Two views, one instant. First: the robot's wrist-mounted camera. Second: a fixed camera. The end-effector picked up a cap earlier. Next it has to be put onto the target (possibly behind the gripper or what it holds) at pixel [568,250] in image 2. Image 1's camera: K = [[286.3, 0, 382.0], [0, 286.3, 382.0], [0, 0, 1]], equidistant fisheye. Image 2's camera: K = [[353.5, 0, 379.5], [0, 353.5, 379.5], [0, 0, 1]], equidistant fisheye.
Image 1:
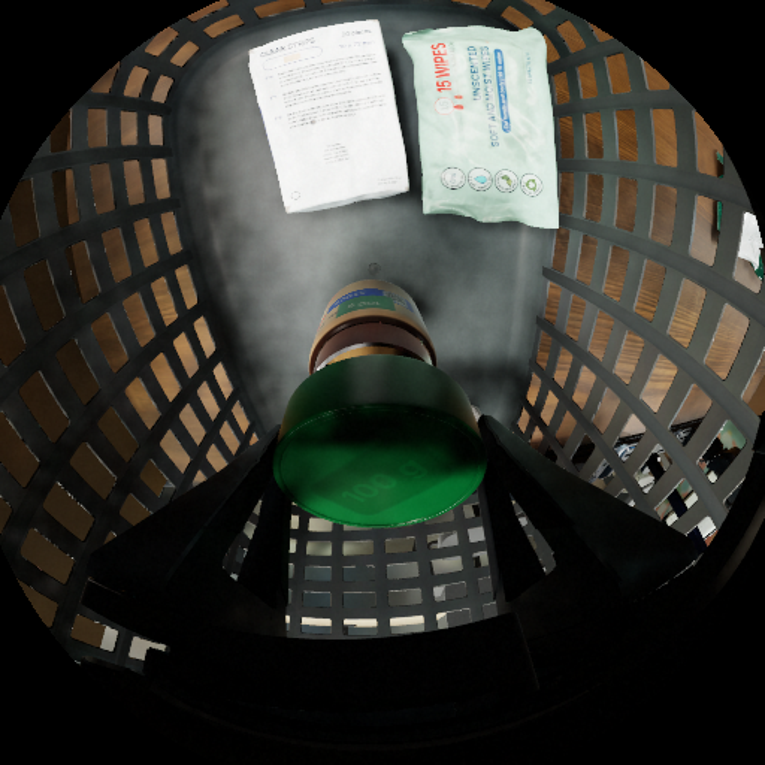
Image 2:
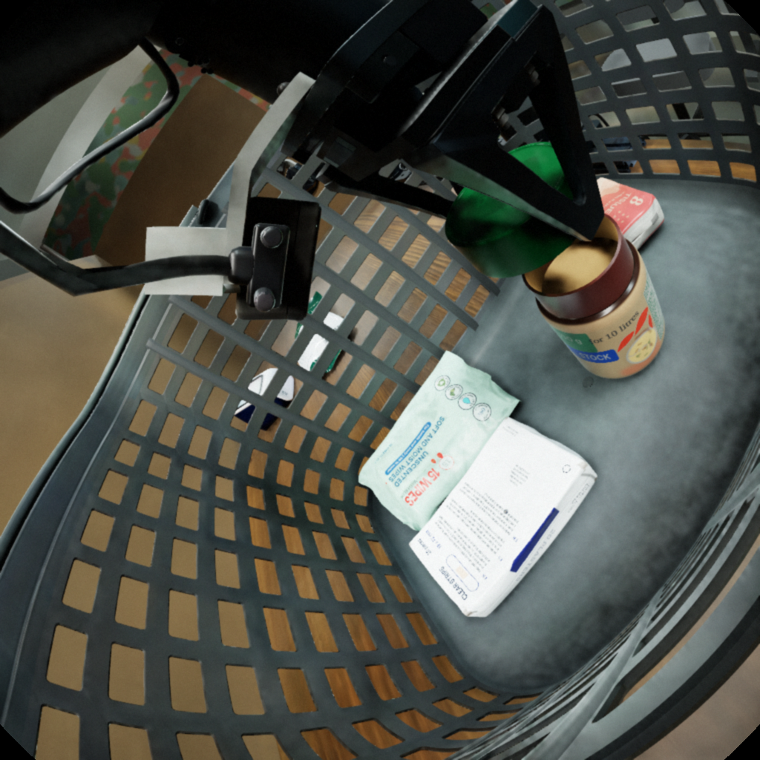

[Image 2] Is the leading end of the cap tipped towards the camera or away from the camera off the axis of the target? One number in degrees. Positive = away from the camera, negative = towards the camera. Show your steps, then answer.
Leading end at [527, 220]
10 mm back along its center line: [515, 205]
If it were straight, that would be at [515, 205]
The difference has a component of 0.2 px towards the camera
At about 1.06 px/mm, that's 0.2 / 1.06 = 0.2 mm
Its back end leans asin(0.2 / 10) = 1° that way, so its leading end points away from the camera
Final answer: 1

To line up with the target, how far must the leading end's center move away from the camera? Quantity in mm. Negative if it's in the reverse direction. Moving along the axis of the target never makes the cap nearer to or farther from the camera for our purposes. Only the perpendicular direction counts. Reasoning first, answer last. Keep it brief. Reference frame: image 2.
Image 2: leading end at [527, 220], target at [568, 250]
Image 1: leading end at [379, 436], target at [374, 400]
Let g be the gap along the axis, d the offset away from image 2's camera, and s the offset to the right in image 2
s ≈ -7.9 mm
In image 2 it looks 21.3 mm out along the axis: 0.79 g + 0.61 d + 0.02 s = 21.3
In image 1 it looks 1.2 mm across the axis (right is positive): 0.85 d - 0.52 s = 1.2
Solving: g = 29.8 mm, d = -3.4 mm
Final answer: 3.4
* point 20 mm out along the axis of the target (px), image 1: [375, 432]
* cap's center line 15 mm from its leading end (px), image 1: [380, 470]
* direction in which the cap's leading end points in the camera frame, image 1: [-0.03, -0.60, 0.80]
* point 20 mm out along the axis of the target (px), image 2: [549, 222]
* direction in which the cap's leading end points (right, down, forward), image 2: [0.74, 0.44, 0.51]
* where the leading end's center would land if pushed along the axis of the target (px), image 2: [558, 262]
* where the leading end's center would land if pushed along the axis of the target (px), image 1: [376, 385]

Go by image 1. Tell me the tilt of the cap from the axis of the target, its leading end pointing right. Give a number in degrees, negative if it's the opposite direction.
1
